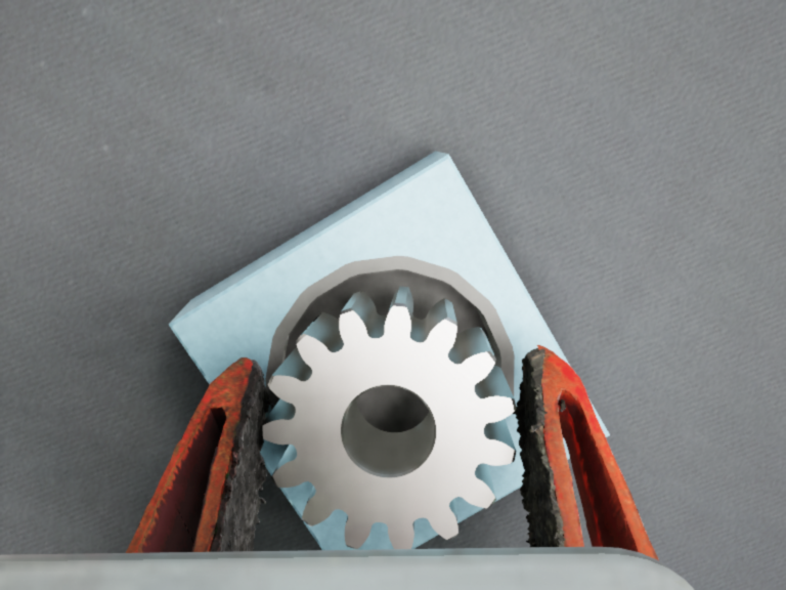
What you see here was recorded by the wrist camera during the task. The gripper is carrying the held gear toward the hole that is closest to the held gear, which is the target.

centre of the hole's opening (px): (391,379)
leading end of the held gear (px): (394,394)
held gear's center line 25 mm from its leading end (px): (388,431)
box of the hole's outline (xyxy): [280, 271, 501, 484]
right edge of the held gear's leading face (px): (502,376)
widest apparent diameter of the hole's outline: 222 px
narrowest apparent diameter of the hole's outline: 212 px
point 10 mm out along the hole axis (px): (394,395)
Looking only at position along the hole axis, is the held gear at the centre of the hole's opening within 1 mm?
no
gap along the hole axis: 6.5 mm
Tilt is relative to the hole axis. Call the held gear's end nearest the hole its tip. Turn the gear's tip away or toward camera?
toward
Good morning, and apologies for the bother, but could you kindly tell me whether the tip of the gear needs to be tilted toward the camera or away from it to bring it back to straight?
Toward
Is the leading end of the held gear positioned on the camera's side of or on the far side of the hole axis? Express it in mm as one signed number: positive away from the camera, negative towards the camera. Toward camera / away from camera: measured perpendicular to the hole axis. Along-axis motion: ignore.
1.0
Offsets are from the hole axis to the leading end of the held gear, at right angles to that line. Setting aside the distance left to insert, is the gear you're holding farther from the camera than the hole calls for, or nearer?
Farther
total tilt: 7°
